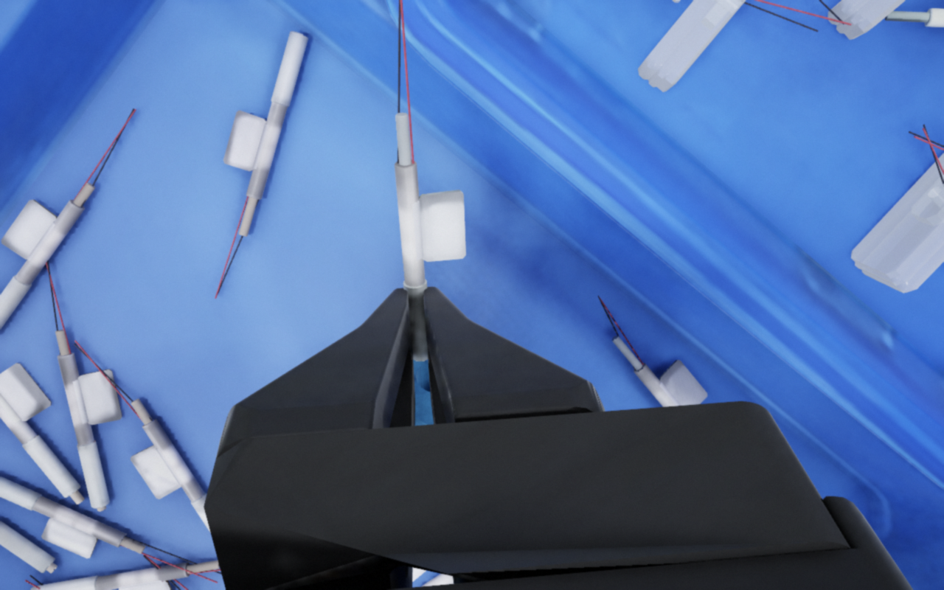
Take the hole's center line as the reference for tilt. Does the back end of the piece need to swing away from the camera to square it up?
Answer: No
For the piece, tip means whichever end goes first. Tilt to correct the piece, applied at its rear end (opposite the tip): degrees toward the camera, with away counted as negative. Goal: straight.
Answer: 12.8°
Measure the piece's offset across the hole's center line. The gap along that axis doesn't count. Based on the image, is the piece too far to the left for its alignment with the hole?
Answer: Yes
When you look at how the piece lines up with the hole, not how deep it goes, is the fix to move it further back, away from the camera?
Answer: Yes
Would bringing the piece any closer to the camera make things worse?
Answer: Yes
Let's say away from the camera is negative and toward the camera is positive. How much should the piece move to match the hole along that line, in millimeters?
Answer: -3.4 mm
